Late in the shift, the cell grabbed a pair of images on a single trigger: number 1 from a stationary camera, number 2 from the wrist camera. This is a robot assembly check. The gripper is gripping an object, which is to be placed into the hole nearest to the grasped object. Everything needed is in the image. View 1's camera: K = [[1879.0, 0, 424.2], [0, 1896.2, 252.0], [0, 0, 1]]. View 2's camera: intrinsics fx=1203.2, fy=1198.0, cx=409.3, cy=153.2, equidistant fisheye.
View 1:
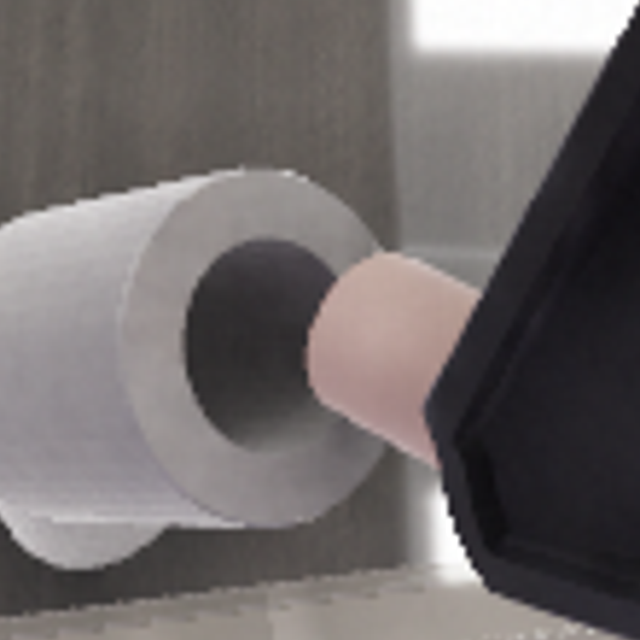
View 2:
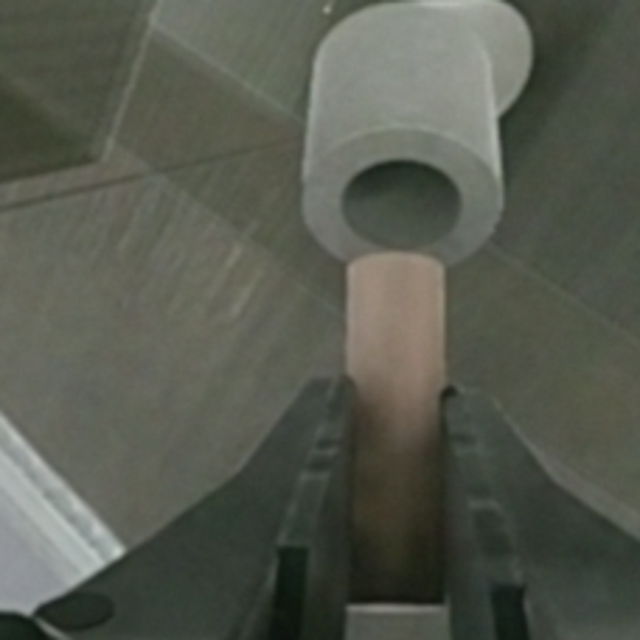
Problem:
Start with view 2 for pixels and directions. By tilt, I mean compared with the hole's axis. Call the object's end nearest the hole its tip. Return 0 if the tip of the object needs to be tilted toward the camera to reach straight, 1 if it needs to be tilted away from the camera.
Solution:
1
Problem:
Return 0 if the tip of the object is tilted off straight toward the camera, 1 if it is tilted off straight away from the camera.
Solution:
0
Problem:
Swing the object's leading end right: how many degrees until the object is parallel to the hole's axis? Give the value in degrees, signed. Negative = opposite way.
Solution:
0
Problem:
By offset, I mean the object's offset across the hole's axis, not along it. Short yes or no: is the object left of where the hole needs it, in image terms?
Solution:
Yes
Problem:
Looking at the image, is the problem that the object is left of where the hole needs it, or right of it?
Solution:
It's left of it.
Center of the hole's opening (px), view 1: (274, 346)
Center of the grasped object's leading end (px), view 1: (369, 332)
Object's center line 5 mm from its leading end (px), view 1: (417, 357)
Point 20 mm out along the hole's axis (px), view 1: (441, 331)
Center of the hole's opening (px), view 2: (401, 205)
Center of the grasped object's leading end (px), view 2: (396, 268)
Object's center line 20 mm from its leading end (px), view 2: (395, 418)
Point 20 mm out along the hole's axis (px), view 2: (400, 311)
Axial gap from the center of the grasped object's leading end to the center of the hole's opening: 13 mm
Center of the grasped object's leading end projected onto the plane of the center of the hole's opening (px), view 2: (396, 202)
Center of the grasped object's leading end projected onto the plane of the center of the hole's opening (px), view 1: (265, 341)
